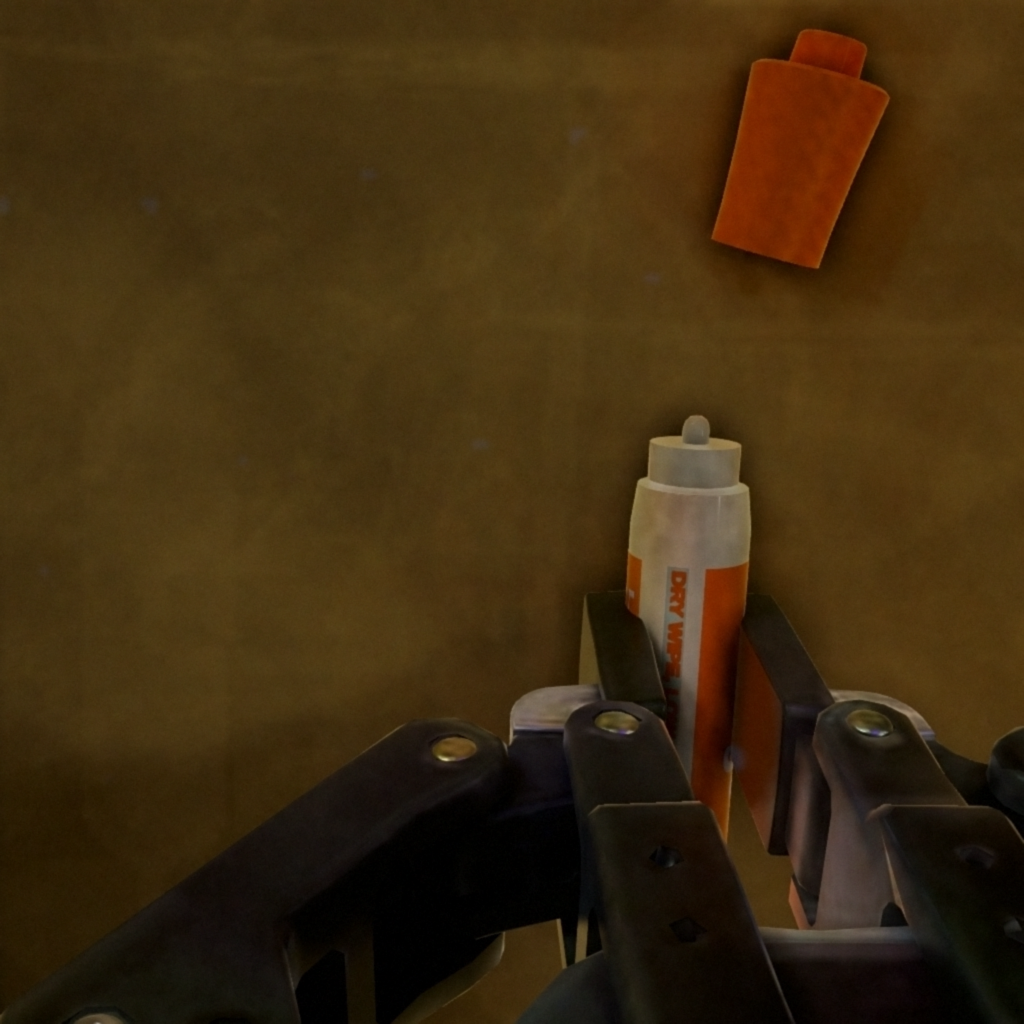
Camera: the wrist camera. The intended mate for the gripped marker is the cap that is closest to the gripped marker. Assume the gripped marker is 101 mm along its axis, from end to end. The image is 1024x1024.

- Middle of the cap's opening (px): [764, 253]
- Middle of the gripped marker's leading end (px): [697, 415]
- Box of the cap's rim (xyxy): [716, 239, 813, 267]
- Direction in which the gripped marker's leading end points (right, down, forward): [0.03, -0.98, -0.22]
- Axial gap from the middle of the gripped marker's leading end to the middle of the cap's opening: 23 mm
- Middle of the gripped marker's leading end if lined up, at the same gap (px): [713, 408]
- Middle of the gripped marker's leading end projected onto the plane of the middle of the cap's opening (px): [749, 251]

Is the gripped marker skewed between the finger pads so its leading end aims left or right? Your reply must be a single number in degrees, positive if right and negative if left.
0

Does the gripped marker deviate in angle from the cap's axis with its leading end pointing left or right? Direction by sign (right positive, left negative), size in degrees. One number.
-14

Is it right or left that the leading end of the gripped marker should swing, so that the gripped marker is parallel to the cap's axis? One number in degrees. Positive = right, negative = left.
14

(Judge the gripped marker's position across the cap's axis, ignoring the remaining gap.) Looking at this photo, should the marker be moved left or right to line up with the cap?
It should be moved right.

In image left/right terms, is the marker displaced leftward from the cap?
Yes

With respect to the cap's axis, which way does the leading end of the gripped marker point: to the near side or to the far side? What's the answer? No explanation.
Far side

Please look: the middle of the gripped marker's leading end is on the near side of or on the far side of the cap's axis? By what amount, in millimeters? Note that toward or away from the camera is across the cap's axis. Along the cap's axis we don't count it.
Can't tell exactly from this view: probably between 16 mm to the near side and 0 mm. I'd look again from closer, or from another side.
